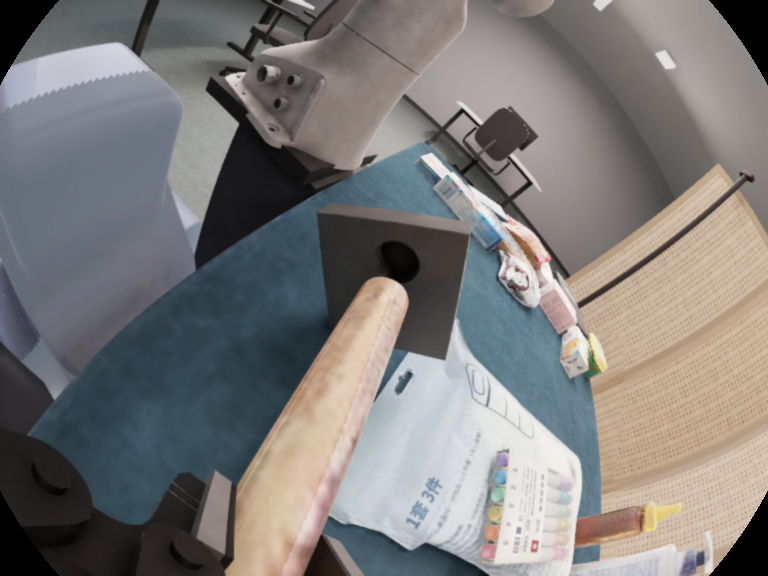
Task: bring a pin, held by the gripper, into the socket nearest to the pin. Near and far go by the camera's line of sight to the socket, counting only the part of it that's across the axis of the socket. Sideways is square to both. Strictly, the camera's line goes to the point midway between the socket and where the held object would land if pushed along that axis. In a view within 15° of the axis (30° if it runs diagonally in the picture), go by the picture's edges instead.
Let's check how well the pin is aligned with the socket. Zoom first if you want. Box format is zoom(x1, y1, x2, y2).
zoom(260, 140, 500, 380)
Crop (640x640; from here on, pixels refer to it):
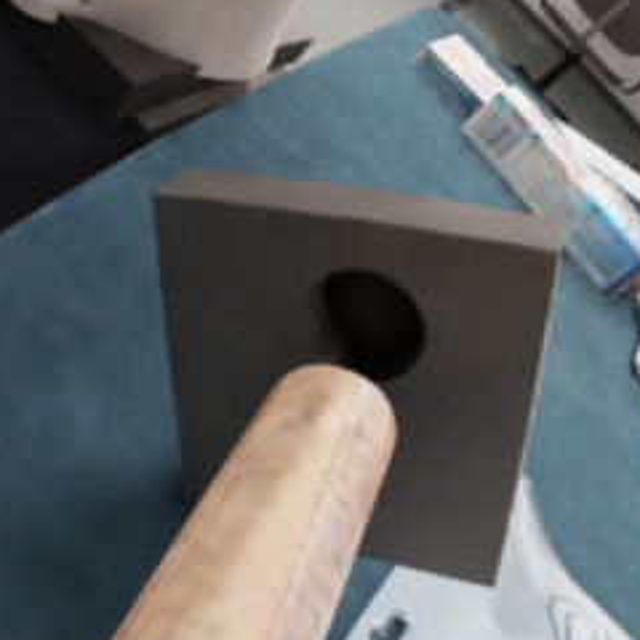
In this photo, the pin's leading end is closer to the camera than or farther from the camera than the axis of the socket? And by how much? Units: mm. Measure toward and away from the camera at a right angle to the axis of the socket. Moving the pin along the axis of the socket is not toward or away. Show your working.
Leading end at (333, 418), socket at (362, 327)
Gap along the axis ≈ 24.0 mm
Pushed straight in, it lands at (370, 355)
Its miss has a component of 20.0 px farther from the camera
Scale that way ≈ 3.87 px/mm
Offset = 20.0 / 3.87 = 5.2 mm
Answer: 5.2 mm farther
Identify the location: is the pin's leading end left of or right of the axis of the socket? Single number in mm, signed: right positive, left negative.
+4.5
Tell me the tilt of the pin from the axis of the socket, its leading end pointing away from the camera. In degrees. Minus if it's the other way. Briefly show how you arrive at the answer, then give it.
Leading end at (333, 418)
30 mm back along its center line: (285, 514)
If it were straight, that would be at (272, 520)
The difference has a component of 11.7 px closer to the camera
At about 4.06 px/mm, that's 11.7 / 4.06 = 2.9 mm
Its rear end leans asin(2.9 / 30) = 6° that way, so its leading end points farther from the camera
Answer: +6
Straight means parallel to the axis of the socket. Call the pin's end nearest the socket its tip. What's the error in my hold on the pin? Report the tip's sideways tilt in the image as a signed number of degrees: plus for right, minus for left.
-2°
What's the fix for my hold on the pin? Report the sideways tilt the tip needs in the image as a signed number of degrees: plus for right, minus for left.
2°
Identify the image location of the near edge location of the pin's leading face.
(362, 371)
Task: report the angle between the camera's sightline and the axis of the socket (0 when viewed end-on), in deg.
34
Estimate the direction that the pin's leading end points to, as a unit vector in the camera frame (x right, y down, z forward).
[0.26, -0.49, 0.83]
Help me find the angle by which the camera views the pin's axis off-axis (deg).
35
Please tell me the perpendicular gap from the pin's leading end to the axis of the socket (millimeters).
6.9
